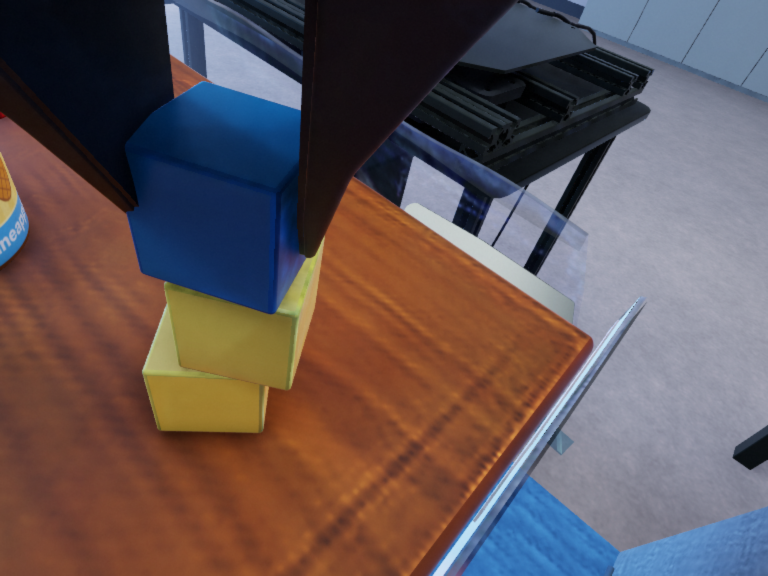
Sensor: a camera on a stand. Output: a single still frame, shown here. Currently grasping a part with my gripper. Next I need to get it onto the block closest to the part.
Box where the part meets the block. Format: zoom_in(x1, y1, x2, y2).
zoom_in(40, 0, 450, 410)
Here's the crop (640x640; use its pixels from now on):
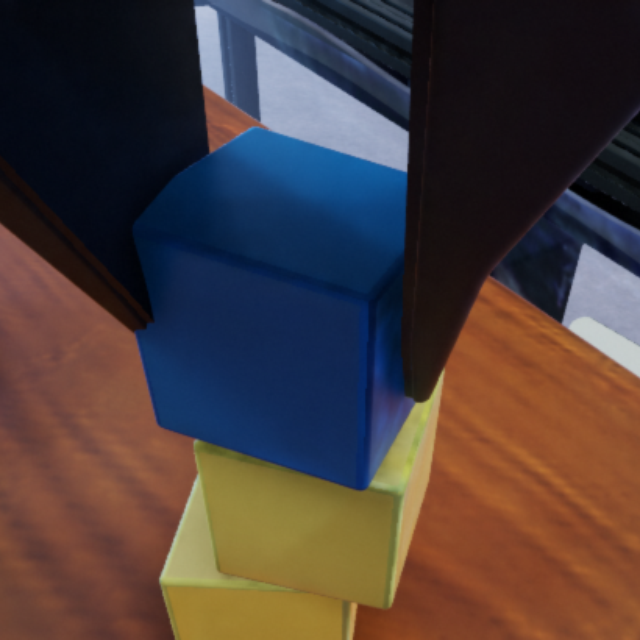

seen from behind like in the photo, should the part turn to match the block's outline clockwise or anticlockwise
anticlockwise

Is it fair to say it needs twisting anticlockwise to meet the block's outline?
Yes

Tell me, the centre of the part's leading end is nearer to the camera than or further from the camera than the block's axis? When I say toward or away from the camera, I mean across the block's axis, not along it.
Nearer

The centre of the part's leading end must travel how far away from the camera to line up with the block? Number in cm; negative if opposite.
0.26

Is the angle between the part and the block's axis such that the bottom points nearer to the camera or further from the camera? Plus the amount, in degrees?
1° further

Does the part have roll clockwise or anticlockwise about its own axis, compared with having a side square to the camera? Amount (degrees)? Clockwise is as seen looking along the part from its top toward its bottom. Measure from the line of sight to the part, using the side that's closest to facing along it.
27° clockwise

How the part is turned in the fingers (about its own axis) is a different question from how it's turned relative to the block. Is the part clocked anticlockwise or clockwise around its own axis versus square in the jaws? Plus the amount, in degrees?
12° clockwise

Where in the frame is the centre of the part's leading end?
(312, 392)

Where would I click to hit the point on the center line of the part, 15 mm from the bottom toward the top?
(308, 304)

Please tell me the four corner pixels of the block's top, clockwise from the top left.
(272, 319), (447, 357), (404, 492), (186, 448)

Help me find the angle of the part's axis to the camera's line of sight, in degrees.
48

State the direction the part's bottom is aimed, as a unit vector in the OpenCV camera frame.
[-0.19, 0.70, 0.69]

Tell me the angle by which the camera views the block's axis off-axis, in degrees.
49

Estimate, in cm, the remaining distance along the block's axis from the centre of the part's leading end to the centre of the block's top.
0.32 cm

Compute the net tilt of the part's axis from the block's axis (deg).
1
